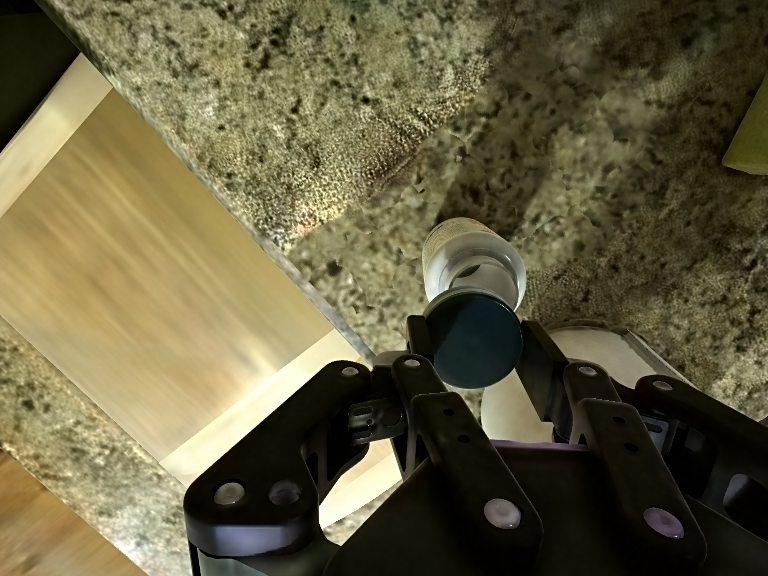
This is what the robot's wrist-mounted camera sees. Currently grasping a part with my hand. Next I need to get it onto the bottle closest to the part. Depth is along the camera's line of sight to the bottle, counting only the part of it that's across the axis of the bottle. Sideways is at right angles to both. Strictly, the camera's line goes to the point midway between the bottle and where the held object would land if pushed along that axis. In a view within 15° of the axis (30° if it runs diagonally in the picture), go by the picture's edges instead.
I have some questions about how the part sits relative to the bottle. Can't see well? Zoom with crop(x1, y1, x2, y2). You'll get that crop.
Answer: crop(340, 230, 530, 420)
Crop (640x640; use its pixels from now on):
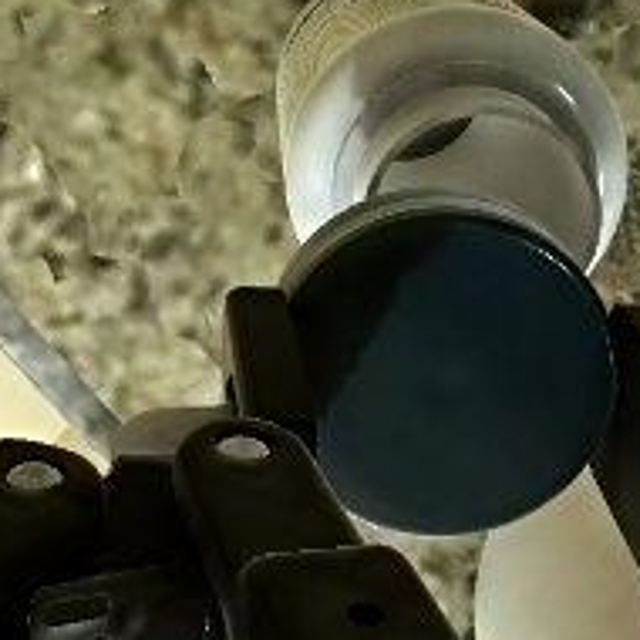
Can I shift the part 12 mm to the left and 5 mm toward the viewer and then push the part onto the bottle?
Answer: No. That move goes the wrong way. Shift the part 12 mm to the right and 5 mm toward the viewer. Then slide it straight on.
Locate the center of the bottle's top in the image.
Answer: (480, 222)
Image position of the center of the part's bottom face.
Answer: (427, 342)
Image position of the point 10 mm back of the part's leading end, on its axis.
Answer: (439, 374)
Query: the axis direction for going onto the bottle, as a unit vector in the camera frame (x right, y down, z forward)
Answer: [0.07, -0.26, 0.96]
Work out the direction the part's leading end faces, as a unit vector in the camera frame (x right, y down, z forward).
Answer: [0.05, -0.27, 0.96]
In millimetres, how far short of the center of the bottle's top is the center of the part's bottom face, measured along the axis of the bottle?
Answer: 18 mm
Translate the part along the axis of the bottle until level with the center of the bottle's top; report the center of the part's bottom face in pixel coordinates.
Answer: (410, 293)
